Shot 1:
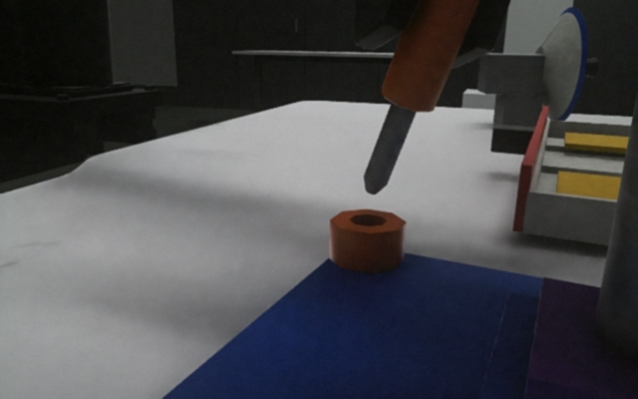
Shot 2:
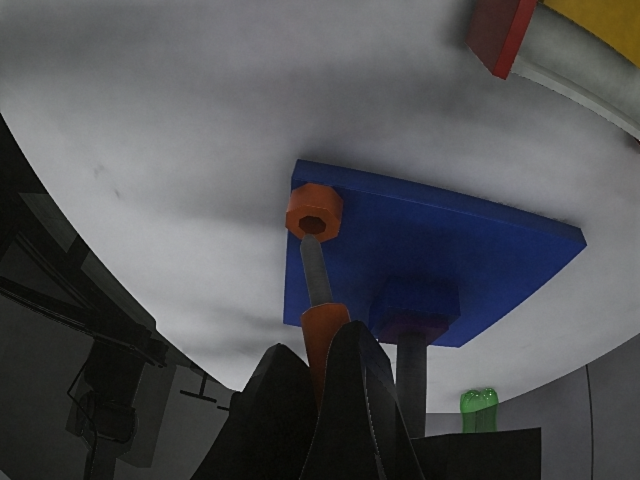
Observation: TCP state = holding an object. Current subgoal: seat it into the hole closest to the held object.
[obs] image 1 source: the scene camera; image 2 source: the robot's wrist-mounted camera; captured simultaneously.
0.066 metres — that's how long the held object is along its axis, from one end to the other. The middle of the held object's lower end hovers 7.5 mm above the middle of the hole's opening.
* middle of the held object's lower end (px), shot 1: x=370, y=192
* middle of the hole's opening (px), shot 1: x=368, y=220
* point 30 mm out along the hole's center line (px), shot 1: x=372, y=113
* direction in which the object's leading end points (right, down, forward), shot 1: [-0.29, 0.84, 0.45]
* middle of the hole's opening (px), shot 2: x=312, y=225
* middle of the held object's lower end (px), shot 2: x=308, y=236
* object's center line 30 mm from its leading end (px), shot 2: x=325, y=318
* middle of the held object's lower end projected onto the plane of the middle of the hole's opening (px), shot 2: x=311, y=220
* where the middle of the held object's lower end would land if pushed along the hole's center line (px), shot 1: x=369, y=217
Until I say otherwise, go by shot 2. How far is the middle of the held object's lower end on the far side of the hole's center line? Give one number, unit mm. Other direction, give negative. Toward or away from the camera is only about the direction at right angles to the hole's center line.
-2.8
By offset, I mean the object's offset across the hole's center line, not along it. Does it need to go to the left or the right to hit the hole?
right
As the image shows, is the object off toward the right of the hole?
No
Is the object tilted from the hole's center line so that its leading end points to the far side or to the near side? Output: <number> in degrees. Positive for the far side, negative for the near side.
-3
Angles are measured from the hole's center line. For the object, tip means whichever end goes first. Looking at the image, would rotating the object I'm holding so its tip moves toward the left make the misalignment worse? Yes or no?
Yes
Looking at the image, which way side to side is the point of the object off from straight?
Left
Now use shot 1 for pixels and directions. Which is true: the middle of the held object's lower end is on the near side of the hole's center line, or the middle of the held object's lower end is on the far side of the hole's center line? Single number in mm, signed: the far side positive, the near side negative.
+2.9
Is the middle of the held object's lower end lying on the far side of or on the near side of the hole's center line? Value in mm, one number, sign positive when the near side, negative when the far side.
-2.9
